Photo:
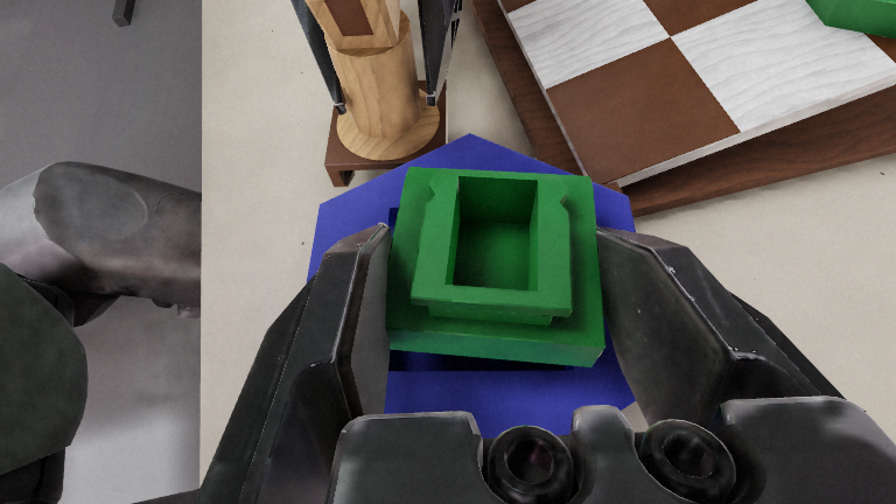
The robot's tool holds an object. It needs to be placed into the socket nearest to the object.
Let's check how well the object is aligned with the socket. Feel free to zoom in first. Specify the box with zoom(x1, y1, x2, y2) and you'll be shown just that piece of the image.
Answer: zoom(320, 40, 750, 470)
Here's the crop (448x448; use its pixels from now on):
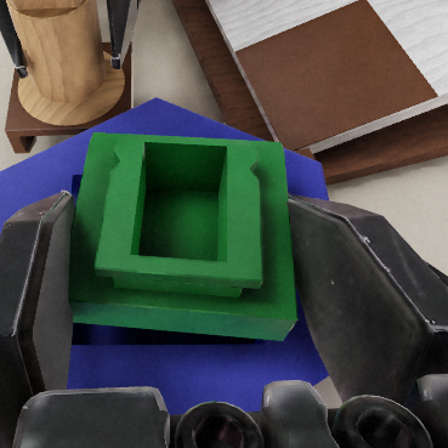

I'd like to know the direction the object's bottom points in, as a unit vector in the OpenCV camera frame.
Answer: [0.04, 0.54, 0.84]

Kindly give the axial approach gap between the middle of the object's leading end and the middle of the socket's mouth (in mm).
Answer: 6.5 mm

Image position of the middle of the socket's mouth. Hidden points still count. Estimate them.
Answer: (158, 250)

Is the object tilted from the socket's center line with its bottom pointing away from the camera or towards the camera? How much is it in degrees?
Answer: towards, 4°

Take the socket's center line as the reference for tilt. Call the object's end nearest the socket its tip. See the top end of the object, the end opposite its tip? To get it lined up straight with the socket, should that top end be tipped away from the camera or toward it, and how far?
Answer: Toward the camera, 4 degrees.

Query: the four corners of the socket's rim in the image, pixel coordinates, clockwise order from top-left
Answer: (72, 174), (244, 170), (265, 344), (58, 345)

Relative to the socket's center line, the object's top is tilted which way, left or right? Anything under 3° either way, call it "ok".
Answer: ok

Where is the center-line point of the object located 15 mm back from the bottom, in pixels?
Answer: (181, 201)

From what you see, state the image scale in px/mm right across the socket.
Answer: 4.1

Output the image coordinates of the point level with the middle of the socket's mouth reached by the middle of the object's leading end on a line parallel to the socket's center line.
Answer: (178, 250)

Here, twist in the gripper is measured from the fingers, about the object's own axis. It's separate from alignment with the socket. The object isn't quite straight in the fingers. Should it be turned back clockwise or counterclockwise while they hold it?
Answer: It should be turned back counterclockwise, 8 degrees.

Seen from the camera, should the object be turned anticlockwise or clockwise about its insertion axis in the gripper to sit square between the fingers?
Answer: Anticlockwise

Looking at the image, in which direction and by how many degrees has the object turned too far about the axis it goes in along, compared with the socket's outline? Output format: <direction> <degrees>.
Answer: clockwise 5

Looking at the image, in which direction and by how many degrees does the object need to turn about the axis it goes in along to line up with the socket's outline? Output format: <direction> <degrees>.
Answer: counterclockwise 5

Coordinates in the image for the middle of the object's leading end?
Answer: (178, 238)

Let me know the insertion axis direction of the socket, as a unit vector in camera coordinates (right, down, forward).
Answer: [0.06, 0.47, 0.88]

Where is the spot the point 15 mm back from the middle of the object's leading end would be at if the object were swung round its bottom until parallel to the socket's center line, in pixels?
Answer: (180, 206)
